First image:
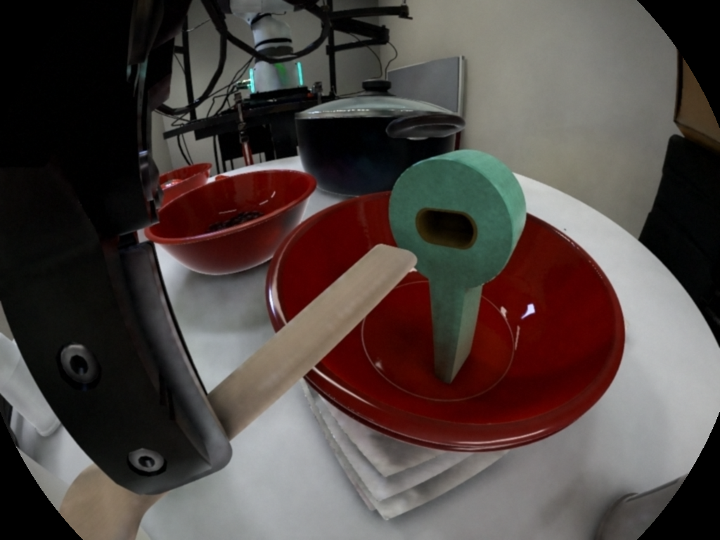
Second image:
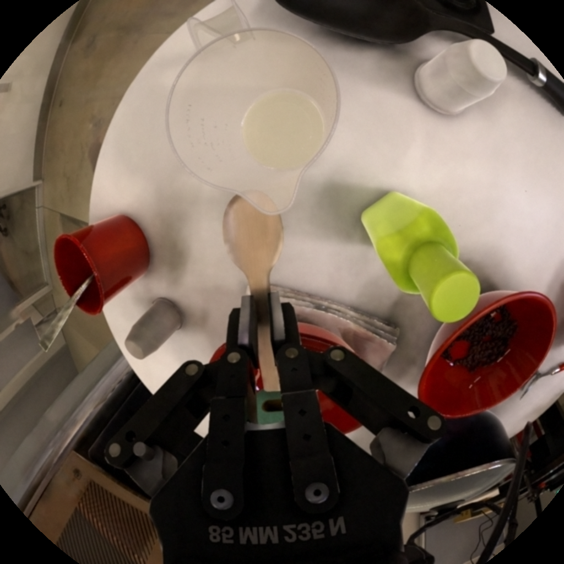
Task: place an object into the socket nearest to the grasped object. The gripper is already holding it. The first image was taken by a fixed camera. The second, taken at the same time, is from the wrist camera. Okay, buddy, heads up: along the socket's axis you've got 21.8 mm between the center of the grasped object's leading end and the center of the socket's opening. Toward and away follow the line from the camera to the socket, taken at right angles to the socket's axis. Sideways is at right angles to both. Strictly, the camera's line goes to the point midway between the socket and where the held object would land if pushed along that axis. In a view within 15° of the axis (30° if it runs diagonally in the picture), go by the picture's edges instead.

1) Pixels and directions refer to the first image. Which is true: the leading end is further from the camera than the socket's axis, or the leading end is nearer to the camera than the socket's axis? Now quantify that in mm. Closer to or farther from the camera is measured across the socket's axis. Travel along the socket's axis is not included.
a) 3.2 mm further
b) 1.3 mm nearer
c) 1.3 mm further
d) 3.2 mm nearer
c
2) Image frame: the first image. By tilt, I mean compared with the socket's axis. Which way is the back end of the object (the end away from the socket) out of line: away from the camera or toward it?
Away from the camera
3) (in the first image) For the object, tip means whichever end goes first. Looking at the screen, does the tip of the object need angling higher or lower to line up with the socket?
Lower
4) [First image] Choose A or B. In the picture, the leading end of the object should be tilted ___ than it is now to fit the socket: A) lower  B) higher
A
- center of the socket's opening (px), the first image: [444, 228]
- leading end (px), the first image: [397, 252]
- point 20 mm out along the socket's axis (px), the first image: [411, 256]
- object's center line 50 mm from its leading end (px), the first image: [233, 400]
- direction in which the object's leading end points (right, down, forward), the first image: [0.67, -0.58, 0.47]
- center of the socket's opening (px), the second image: [275, 405]
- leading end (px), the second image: [273, 389]
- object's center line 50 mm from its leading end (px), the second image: [264, 328]
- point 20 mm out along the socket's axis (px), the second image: [270, 390]
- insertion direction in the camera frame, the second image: [0.16, 0.89, 0.43]
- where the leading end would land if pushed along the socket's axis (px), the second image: [278, 406]
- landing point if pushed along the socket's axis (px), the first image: [436, 223]
